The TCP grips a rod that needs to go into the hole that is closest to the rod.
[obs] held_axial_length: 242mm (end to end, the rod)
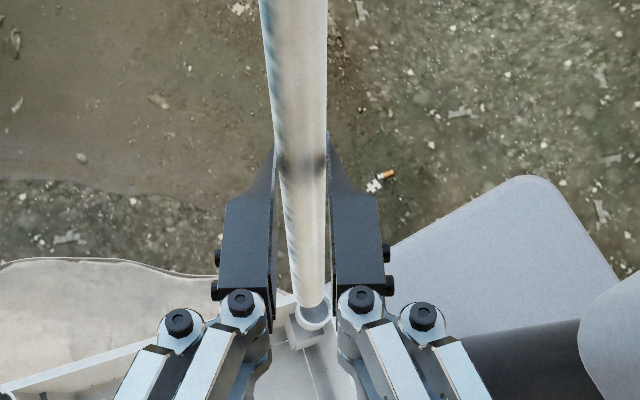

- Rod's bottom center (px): [308, 293]
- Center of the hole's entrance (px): [315, 307]
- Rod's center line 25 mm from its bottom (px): [307, 273]
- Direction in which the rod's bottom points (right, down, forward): [0.00, 0.46, 0.89]

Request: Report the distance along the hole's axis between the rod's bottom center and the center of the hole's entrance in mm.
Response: Unclear when looking along the axis: about 0 to 26 mm. A side view would settle it.
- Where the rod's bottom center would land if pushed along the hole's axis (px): [307, 298]
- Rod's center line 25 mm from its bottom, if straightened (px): [311, 286]

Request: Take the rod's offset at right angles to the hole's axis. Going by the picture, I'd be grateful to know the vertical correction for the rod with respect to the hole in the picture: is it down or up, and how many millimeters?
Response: Down, 5 mm

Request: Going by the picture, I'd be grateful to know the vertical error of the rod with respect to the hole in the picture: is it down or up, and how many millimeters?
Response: Up, 5 mm

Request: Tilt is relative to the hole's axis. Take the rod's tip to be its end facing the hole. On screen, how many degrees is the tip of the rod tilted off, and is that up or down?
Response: 13°, down

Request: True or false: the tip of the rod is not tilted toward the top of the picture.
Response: True

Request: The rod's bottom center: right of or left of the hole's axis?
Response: Left

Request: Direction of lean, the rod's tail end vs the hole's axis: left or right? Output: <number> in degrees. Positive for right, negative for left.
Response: -4
